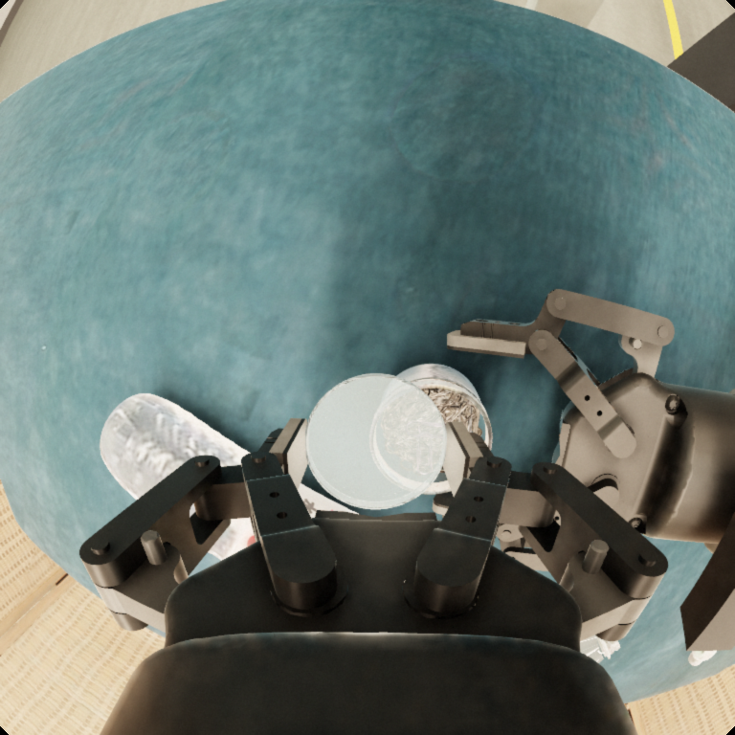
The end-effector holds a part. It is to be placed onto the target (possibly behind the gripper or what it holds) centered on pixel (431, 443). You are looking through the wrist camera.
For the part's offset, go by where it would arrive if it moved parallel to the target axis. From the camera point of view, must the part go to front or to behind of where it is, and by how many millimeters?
To behind, 1 mm
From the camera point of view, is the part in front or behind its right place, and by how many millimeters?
In front, 1 mm
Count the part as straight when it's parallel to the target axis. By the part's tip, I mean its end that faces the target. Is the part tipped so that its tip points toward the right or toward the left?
Its tip points toward the left.
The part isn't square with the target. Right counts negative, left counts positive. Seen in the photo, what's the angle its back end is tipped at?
-7°
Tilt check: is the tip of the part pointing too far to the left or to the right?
left
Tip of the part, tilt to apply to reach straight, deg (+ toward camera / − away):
8°
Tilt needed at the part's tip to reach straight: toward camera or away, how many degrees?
Toward, 8°
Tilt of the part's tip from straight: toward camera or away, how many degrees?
Away, 8°
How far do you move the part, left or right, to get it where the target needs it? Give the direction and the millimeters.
25 mm right
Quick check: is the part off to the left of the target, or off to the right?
It's off to the left.
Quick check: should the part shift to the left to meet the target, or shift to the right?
It should shift to the right.
